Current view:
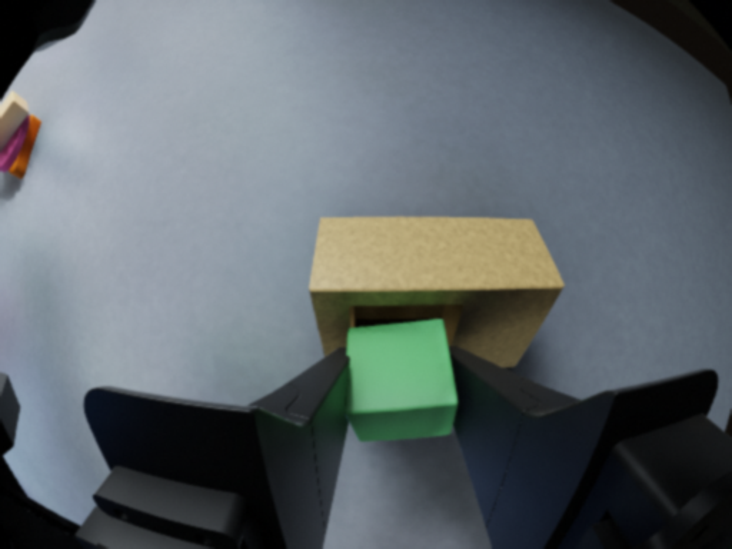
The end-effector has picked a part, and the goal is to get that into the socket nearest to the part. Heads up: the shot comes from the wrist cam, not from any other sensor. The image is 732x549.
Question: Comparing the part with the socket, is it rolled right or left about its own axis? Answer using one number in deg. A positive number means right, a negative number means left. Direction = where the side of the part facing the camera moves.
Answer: -7

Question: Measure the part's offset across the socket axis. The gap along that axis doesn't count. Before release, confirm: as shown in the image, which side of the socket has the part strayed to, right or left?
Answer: Left

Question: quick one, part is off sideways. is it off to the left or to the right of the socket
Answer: to the left

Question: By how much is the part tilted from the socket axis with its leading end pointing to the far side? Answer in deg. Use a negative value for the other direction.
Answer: 1

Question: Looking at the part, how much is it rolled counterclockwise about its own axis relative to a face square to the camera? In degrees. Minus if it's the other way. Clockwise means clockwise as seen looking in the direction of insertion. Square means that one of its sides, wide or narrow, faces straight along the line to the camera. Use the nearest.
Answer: 1

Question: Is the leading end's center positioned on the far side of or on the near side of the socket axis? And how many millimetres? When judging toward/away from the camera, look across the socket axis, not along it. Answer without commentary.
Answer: Far side, 1.8 mm

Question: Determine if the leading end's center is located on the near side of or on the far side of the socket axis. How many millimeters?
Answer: Far side, 1.8 mm

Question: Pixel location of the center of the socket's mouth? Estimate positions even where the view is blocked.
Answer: (403, 334)

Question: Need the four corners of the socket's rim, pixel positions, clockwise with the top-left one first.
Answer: (348, 305), (464, 304), (447, 356), (353, 358)

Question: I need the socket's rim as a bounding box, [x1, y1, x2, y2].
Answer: [348, 304, 464, 358]

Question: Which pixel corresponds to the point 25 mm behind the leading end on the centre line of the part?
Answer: (403, 413)

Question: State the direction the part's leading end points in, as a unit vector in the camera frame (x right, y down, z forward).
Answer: [-0.01, -0.71, 0.70]

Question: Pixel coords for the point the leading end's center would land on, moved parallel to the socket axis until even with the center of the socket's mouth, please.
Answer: (397, 337)

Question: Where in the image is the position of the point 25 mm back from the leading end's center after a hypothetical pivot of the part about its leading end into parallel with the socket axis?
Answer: (401, 414)
